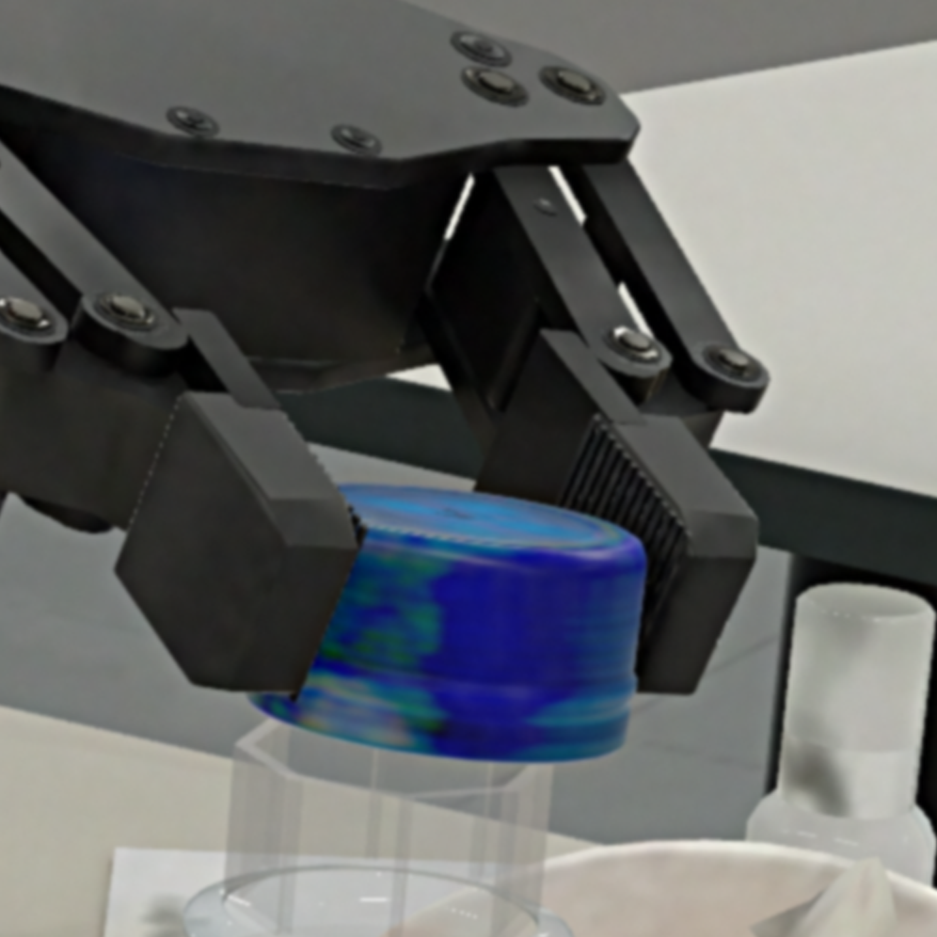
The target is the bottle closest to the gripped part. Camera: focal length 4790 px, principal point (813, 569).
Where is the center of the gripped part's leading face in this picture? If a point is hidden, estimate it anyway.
(435, 720)
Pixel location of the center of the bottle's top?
(395, 752)
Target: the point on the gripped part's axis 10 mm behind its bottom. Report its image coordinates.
(451, 600)
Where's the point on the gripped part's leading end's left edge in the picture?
(243, 695)
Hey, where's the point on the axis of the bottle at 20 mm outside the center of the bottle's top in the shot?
(415, 516)
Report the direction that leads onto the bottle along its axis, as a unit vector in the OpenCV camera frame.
[-0.10, 0.97, 0.24]
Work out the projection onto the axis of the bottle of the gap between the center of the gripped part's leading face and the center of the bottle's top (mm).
4
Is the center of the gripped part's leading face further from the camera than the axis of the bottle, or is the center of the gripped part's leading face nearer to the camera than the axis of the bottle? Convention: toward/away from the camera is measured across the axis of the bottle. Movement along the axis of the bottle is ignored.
nearer
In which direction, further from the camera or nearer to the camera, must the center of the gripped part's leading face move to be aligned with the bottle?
further
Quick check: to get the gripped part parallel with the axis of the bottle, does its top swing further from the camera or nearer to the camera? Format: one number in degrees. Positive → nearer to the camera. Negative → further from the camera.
5
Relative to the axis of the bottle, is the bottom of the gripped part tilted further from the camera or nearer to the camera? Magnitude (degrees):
5° nearer
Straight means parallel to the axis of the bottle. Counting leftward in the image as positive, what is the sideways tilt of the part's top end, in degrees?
-3°
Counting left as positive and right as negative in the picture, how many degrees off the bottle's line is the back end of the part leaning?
-3°
